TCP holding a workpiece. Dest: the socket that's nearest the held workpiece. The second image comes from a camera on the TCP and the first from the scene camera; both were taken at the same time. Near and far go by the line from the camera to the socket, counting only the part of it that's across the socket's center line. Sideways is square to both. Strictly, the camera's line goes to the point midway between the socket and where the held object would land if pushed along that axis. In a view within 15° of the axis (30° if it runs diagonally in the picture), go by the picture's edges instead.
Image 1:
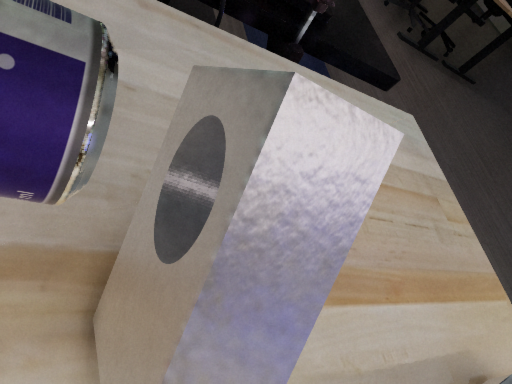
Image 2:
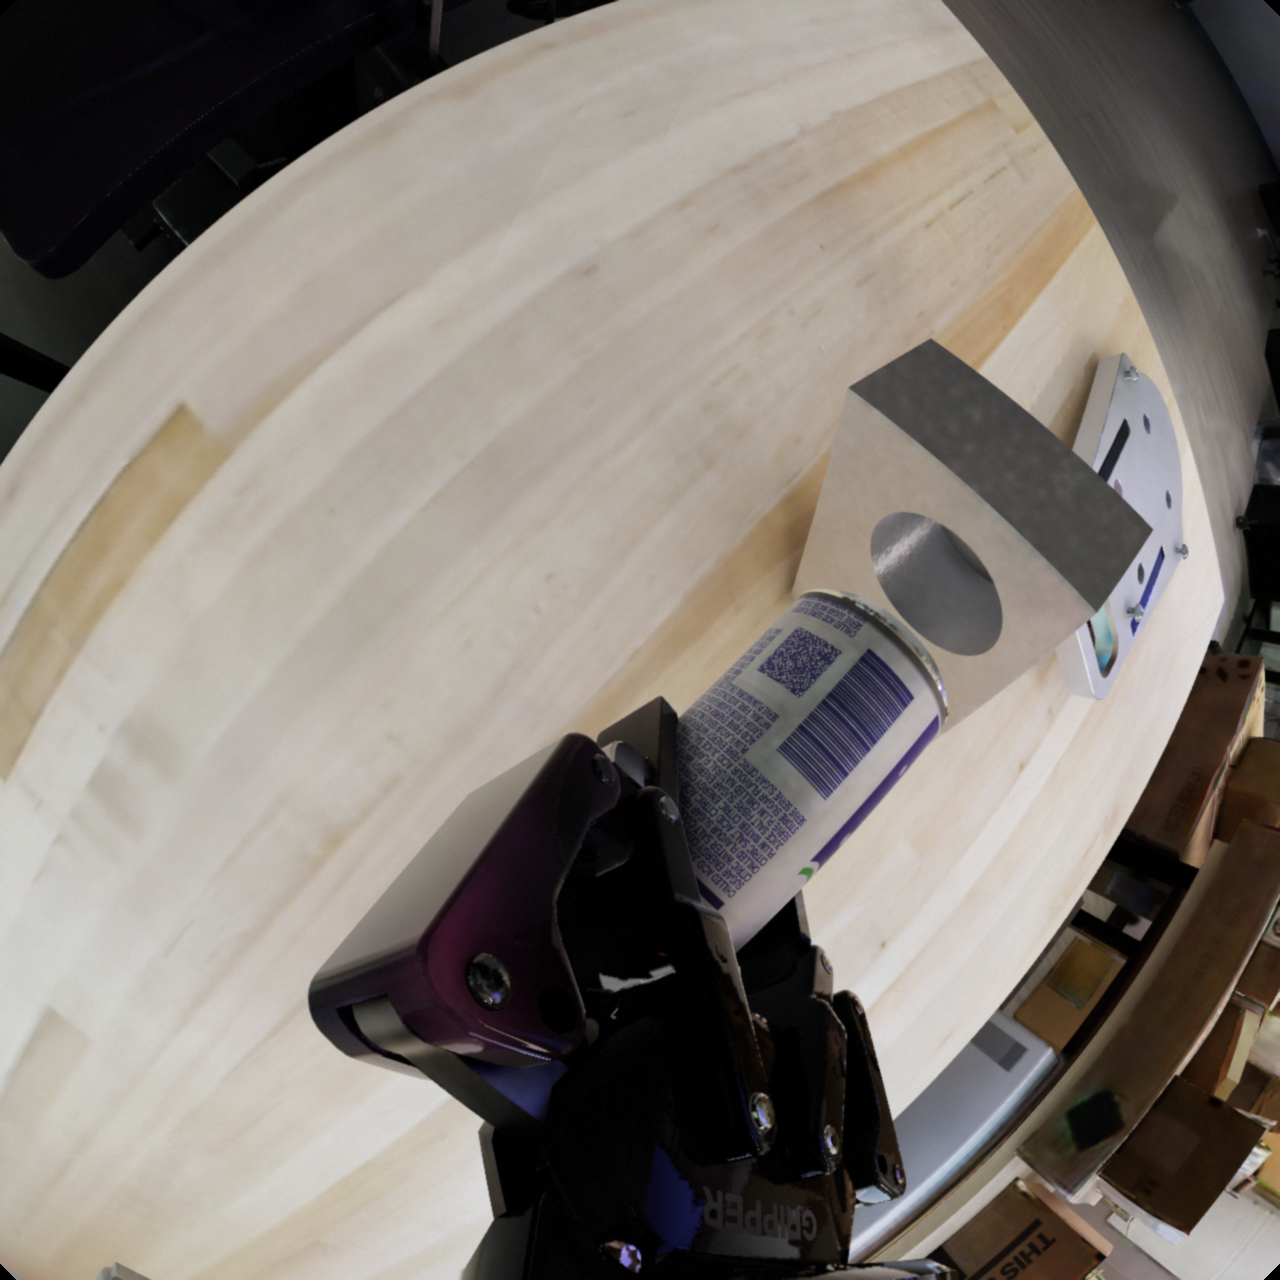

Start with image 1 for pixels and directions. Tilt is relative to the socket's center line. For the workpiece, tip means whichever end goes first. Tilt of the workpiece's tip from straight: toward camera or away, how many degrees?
Away, 5°

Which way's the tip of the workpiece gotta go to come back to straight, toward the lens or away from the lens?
Toward

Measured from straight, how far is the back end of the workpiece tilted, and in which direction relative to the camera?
5°, toward the camera

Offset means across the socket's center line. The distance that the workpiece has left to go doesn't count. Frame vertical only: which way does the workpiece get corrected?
Toward the bottom

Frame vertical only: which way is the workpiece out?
Toward the top

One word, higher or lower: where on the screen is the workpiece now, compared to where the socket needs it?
higher

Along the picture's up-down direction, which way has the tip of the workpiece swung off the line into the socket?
Upward

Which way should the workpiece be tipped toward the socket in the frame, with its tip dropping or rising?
dropping

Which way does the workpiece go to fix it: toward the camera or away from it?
Away from the camera, 6 mm.

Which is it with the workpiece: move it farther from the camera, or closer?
Move it farther from the camera, 6 mm.

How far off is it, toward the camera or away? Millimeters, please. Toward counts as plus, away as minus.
+6 mm
